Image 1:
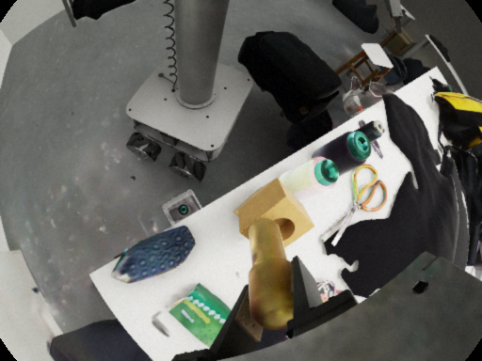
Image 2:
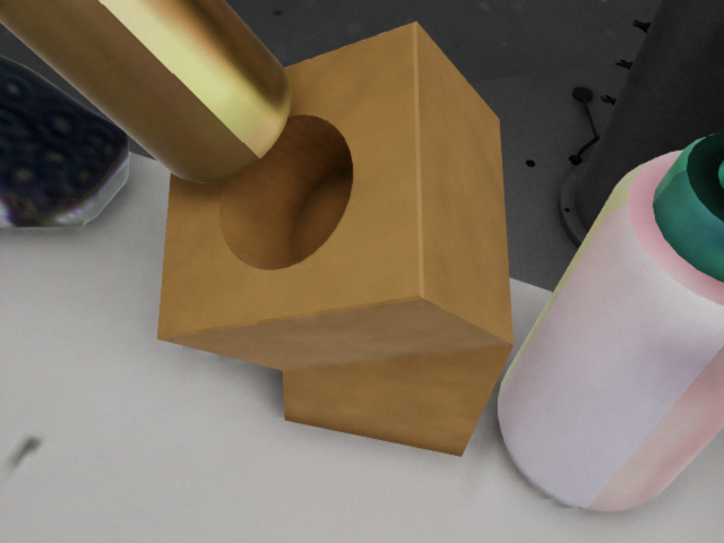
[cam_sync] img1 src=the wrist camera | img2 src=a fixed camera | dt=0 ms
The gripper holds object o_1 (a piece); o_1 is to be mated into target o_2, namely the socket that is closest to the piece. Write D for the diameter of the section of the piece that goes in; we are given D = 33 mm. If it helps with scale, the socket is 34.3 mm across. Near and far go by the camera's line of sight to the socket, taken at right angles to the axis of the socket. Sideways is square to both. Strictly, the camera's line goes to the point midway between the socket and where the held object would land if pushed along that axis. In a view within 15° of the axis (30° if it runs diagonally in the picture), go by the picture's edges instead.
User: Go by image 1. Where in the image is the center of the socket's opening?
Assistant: (280, 230)
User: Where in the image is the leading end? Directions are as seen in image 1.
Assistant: (263, 231)
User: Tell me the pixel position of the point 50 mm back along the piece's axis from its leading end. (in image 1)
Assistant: (268, 259)
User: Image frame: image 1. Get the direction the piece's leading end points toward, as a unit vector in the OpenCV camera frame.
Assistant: [0.02, -0.25, 0.97]
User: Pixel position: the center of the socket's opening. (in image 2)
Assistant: (282, 190)
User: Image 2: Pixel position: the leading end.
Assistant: (229, 121)
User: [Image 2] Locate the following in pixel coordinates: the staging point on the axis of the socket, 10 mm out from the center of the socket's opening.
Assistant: (252, 173)
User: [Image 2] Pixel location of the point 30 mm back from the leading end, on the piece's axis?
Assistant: (137, 27)
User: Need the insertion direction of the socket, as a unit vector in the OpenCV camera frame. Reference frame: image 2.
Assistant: [0.51, 0.26, 0.82]
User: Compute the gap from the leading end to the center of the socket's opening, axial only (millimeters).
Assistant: 6 mm
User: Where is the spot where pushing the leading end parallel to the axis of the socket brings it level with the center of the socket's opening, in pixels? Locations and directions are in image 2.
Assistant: (245, 132)
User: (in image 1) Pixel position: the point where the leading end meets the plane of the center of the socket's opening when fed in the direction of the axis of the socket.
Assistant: (263, 228)
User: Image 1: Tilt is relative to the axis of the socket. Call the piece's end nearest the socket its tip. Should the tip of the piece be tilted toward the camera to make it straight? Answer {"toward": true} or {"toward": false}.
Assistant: {"toward": true}
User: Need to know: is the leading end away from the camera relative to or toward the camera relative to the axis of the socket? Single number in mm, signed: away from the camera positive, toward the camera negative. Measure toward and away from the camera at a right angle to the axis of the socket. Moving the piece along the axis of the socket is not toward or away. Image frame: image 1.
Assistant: -10
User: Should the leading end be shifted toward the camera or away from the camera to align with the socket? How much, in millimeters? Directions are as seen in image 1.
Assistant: Away, 10 mm
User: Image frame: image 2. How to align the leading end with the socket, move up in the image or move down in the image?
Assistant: Down
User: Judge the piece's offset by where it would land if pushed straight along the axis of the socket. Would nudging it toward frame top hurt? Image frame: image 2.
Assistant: Yes
